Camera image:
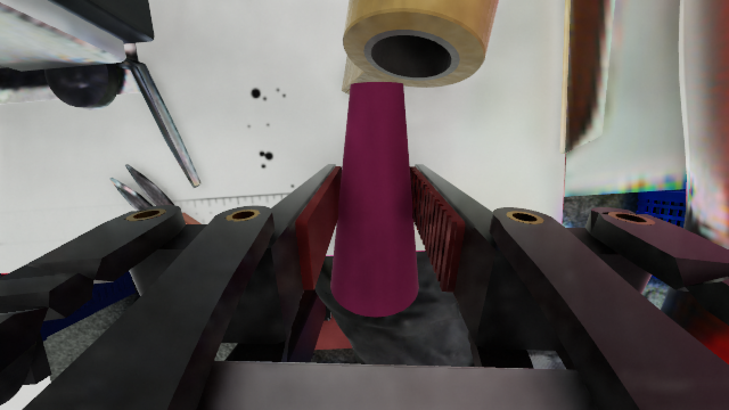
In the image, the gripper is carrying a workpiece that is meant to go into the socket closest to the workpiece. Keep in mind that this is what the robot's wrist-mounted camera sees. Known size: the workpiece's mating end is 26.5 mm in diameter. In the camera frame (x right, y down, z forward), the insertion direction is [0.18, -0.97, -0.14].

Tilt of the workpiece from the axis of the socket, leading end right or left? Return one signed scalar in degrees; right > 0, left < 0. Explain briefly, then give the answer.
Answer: Leading end at (376, 84)
50 mm back along its center line: (376, 198)
If it were straight, that would be at (355, 204)
The difference has a component of 19.3 px right
At about 2.16 px/mm, that's 19.3 / 2.16 = 8.9 mm
Its back end leans asin(8.9 / 50) = 10° that way, so its leading end points left
Answer: -10

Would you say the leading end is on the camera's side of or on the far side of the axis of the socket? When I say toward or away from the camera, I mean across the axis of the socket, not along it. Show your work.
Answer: Leading end at (376, 84), socket at (410, 59)
Gap along the axis ≈ 9.5 mm
Pushed straight in, it lands at (381, 59)
Its miss has a component of 4.7 px away from the camera
Scale that way ≈ 1.28 px/mm
Offset = 4.7 / 1.28 = 3.7 mm
Answer: far side

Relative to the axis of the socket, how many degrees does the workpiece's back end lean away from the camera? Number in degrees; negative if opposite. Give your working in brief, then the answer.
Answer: If it were straight, the workpiece would be seen about 70° from end-on
It's seen about 86° from end-on
Its back end leans 86 - 70 = 16° away from the camera, so its leading end points towards the camera
Answer: 16

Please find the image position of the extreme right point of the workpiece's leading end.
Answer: (403, 83)

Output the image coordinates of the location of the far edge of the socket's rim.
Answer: (404, 76)

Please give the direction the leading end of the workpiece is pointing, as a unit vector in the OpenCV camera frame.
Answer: [-0.01, -0.92, -0.39]

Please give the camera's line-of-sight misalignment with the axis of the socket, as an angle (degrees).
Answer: 65°

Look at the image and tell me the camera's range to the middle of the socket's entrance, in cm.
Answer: 10.6 cm

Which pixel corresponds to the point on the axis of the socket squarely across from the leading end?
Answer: (405, 85)
